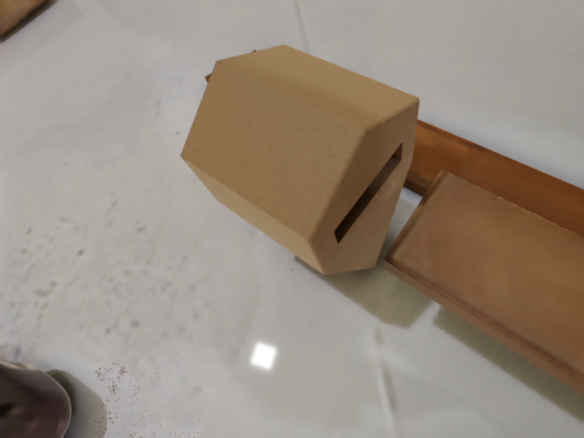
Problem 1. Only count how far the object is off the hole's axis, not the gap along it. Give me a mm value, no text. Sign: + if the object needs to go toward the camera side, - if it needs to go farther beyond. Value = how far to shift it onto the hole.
7
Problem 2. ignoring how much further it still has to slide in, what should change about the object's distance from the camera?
make it closer
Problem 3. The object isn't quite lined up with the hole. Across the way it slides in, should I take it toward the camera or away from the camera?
toward
